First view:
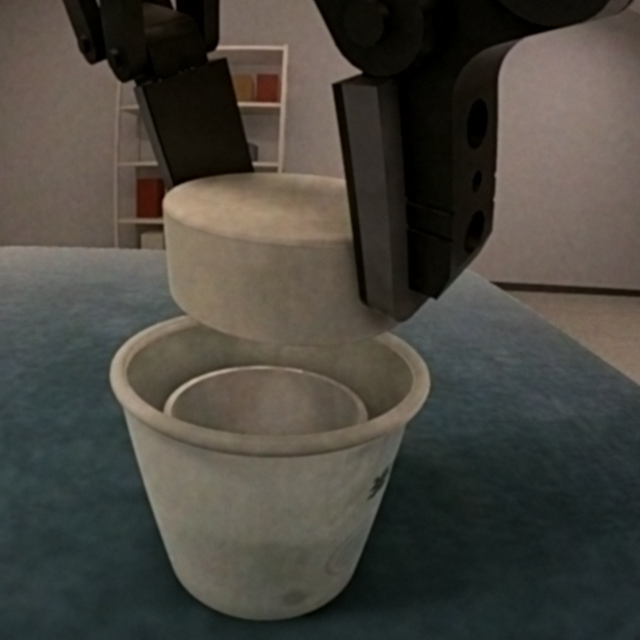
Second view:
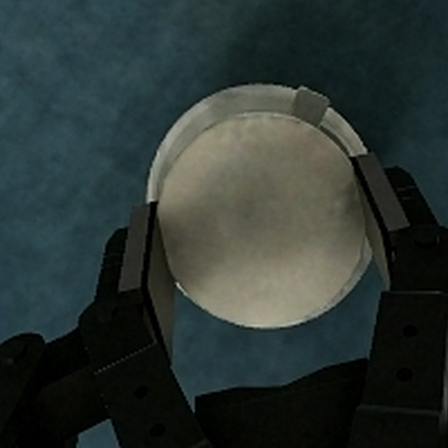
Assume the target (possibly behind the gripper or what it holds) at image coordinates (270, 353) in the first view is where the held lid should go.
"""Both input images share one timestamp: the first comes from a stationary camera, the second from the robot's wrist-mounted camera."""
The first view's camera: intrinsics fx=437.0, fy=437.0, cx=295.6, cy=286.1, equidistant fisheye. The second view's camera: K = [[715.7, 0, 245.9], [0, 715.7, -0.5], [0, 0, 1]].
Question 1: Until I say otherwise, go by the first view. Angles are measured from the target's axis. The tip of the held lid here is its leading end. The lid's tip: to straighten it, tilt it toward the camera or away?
Toward, by 10.3°.
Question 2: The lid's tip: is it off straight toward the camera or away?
Away, by 10.3°.
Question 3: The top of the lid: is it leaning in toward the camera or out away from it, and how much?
In toward the camera, 10.3 degrees
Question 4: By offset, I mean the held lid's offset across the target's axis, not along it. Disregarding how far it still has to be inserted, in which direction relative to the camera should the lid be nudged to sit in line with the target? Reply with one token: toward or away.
away
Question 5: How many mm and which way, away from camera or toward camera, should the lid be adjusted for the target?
1.1 mm away from the camera.
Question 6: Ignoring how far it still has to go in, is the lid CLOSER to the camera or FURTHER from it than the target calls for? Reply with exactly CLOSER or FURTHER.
CLOSER
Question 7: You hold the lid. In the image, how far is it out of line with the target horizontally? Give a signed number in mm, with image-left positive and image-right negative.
-4.4 mm
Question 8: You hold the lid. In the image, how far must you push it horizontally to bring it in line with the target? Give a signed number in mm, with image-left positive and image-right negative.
+4.4 mm
